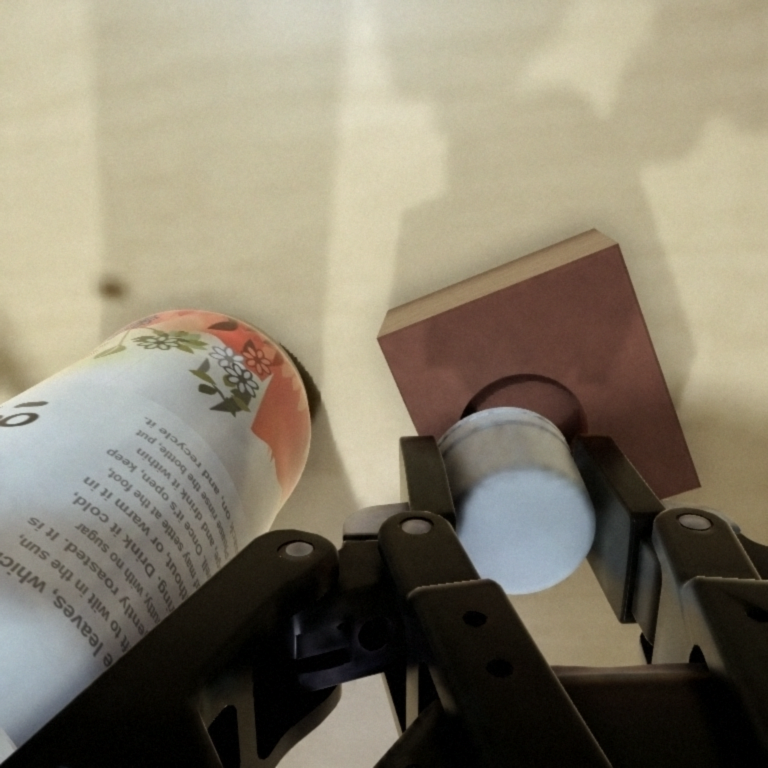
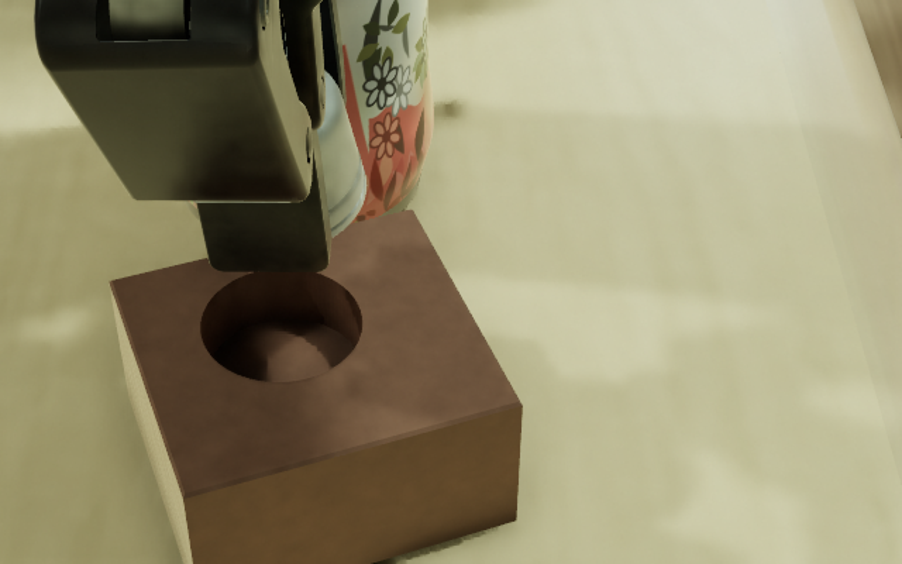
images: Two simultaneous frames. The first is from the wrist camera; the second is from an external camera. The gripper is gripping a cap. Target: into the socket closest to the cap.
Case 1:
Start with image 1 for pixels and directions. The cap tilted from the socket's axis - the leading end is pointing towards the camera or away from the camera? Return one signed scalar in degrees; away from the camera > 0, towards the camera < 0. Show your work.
If it were straight, the cap would be seen about 23° from end-on
It's seen about 31° from end-on
Its back end leans 31 - 23 = 8° away from the camera, so its leading end points towards the camera
So: -8

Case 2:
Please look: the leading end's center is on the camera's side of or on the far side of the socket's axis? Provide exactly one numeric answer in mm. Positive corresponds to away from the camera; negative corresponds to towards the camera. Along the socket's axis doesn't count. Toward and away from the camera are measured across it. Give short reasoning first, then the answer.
Image 1: leading end at (498, 471), socket at (522, 435)
Image 2: leading end at (286, 193), socket at (281, 323)
Let g be the gap along the axis, d the offset away from image 1's camera, and s the offset to the right in image 1
s ≈ -6.8 mm
In image 1 it looks 6.5 mm out along the axis: 0.36 g + 0.93 d + 0.04 s = 6.5
In image 2 it looks 24.4 mm out along the axis: 0.72 g - 0.03 d - 0.69 s = 24.4
Solving: g = 27.2 mm, d = -3.3 mm
So: -3.3

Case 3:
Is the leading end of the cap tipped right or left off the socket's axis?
left

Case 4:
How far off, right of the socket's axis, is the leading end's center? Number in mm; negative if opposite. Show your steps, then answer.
Leading end at (498, 471), socket at (522, 435)
Gap along the axis ≈ 27.1 mm
Pushed straight in, it lands at (492, 428)
Its miss has a component of 27.6 px left
Scale that way ≈ 4.04 px/mm
Offset = 27.6 / 4.04 = 6.8 mm
So: -6.8

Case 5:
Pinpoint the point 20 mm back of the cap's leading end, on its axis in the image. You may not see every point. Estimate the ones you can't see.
(515, 521)

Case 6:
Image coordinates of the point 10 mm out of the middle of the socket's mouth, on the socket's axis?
(525, 449)

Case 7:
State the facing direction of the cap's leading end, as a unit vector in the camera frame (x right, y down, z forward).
[-0.03, -0.39, 0.92]

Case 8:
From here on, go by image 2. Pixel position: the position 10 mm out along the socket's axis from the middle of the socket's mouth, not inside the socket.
(278, 285)

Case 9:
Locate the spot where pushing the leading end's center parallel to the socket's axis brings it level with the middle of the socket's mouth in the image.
(293, 297)

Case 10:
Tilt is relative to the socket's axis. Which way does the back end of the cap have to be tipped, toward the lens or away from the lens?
Away from the lens
